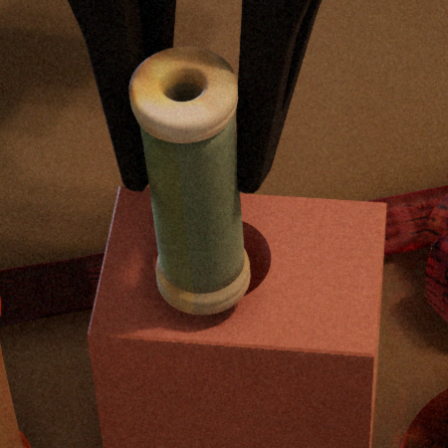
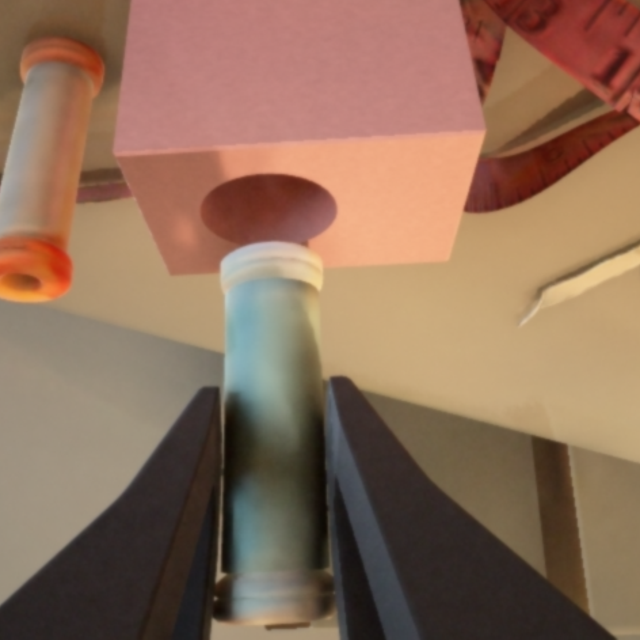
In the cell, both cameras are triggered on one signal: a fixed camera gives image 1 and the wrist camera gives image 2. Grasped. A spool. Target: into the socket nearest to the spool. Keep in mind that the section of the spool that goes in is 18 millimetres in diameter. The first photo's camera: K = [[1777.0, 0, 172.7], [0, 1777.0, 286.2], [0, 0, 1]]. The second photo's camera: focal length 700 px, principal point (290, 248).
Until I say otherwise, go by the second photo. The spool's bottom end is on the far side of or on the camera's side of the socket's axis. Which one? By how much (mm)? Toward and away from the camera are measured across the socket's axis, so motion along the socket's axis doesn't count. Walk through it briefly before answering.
The second photo: leading end at (271, 260), socket at (268, 213)
The first photo: leading end at (203, 279), socket at (212, 258)
Let g be the gap along the axis, d the offset away from the second photo's camera, and s the offset to the right in the second photo
s ≈ 0.3 mm
In the second photo it looks 8.3 mm out along the axis: 0.84 g + 0.54 d = 8.3
In the first photo it looks -3.9 mm out along the axis: 0.66 g - 0.73 d - 0.18 s = -3.9
Solving: g = 4.1 mm, d = 9.0 mm
Answer: 9.0 mm to the far side
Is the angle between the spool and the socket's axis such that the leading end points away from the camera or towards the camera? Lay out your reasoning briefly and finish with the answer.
If it were straight, the spool would be seen about 61° from end-on
It's seen about 66° from end-on
Its back end leans 66 - 61 = 5° away from the camera, so its leading end points towards the camera
Answer: towards
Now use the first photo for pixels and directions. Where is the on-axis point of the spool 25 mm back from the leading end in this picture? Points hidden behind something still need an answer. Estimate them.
(195, 199)
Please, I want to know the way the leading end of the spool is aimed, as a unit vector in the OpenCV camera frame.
[0.07, 0.58, 0.81]
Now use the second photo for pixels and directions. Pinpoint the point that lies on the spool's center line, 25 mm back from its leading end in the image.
(273, 400)
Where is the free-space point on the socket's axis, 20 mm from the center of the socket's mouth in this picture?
(270, 322)
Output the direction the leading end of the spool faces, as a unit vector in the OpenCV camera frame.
[-0.02, -0.91, 0.41]
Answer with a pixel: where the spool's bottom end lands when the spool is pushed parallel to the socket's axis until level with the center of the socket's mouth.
(271, 240)
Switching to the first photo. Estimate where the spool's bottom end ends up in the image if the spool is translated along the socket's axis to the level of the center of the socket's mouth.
(204, 293)
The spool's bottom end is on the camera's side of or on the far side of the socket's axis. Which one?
camera's side
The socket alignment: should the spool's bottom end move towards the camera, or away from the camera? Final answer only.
away
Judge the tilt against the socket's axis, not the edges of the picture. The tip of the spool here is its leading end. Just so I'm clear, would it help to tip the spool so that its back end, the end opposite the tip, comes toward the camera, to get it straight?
No
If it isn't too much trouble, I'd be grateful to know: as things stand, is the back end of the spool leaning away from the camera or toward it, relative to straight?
Toward
